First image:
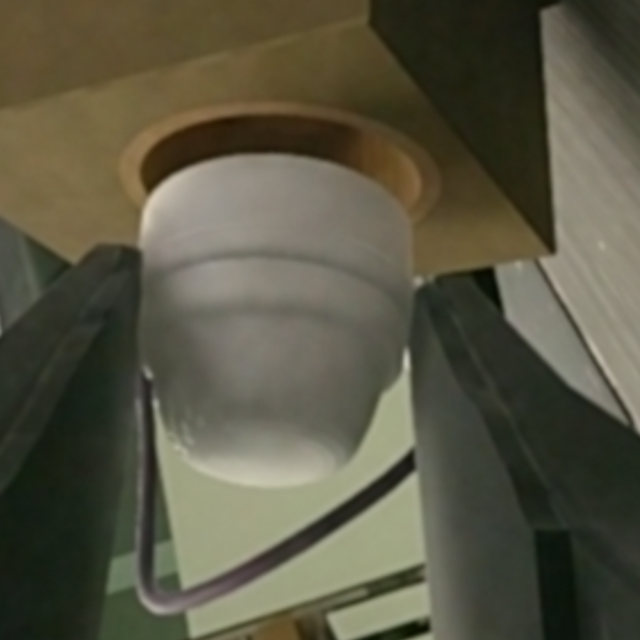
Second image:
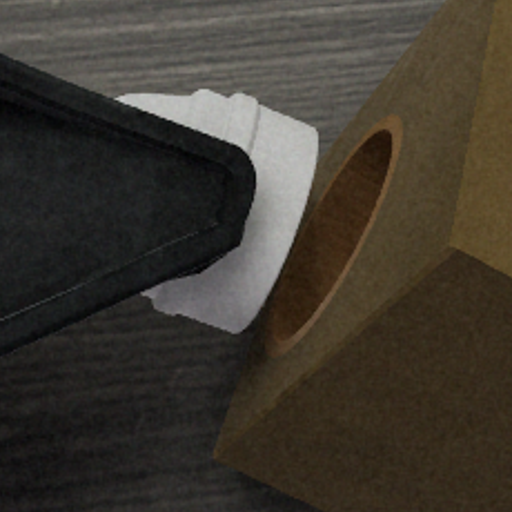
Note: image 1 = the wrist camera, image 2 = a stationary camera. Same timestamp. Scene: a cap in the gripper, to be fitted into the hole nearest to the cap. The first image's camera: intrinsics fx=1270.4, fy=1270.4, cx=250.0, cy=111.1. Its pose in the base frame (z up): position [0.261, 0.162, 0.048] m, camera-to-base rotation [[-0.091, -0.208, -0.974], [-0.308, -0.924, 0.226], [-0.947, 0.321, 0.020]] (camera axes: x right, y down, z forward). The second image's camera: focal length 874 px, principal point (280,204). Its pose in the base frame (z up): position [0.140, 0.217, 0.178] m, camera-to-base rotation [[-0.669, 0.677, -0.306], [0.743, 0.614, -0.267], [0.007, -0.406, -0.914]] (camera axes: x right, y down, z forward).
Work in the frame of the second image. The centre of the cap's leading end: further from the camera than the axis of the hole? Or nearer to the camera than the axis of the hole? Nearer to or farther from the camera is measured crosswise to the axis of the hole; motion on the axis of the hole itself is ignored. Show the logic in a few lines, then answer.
The second image: leading end at (273,229), hole at (329,233)
The first image: leading end at (276,230), hole at (279,184)
Let g be the gap along the axis, d the offset away from the second image's camera, and s the offset downward in the second image
s ≈ 3.4 mm
In the second image it looks 7.9 mm out along the axis: 0.98 g + 0.22 d = 7.9
In the first image it looks 0.0 mm across the axis (right is positive): 0.98 d + 0.18 s = 0.0
Solving: g = 8.2 mm, d = -0.6 mm
Answer: nearer
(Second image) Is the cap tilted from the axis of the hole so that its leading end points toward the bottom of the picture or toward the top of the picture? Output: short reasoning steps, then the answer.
Leading end at (273,229)
10 mm back along its center line: (212,206)
If it were straight, that would be at (215,199)
The difference has a component of 7.5 px toward the bottom of the picture
At about 6.59 px/mm, that's 7.5 / 6.59 = 1.1 mm
Its back end leans asin(1.1 / 10) = 6° that way, so its leading end points toward the top of the picture
Answer: up
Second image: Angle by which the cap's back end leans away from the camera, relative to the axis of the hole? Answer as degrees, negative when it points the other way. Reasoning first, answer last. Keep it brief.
If it were straight, the cap would be seen about 81° from end-on
It's seen about 79° from end-on
Its back end leans 81 - 79 = 2° nearer to the camera, so its leading end points further from the camera
Answer: -2
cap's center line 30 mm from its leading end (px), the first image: (262,459)
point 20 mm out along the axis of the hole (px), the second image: (215,174)
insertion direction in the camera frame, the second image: [0.87, 0.46, 0.15]
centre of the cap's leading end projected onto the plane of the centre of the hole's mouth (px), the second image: (319,253)
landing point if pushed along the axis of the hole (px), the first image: (279,172)
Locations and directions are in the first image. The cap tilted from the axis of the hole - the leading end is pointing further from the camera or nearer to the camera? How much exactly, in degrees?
further, 7 degrees
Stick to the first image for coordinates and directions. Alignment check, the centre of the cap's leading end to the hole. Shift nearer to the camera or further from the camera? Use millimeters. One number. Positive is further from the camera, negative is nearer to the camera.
3.5
